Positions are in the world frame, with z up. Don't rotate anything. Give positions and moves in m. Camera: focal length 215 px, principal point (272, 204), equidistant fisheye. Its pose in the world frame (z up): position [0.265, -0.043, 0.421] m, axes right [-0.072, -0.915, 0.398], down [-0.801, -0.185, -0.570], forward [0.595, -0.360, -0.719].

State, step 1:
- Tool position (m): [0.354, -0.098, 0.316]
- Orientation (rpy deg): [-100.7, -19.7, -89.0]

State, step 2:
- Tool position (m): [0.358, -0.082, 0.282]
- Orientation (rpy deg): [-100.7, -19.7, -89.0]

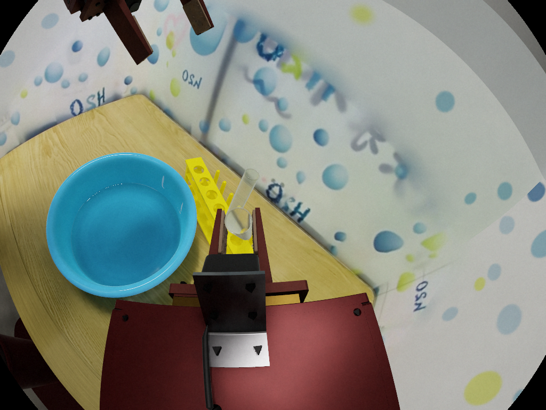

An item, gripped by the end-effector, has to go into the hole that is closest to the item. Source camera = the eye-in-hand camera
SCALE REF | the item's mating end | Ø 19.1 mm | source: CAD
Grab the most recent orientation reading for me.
[-100.7, -19.7, -89.0]
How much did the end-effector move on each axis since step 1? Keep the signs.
[0.004, 0.016, -0.034]
